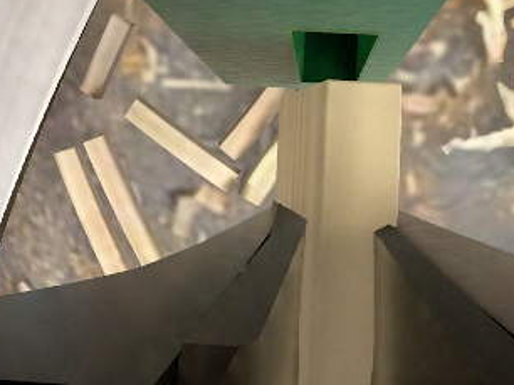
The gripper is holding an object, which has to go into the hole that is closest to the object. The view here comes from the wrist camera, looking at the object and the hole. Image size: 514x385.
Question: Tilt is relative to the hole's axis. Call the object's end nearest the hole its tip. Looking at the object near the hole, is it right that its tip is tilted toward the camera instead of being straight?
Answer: Yes

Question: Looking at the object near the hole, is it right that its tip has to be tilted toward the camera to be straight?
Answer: No
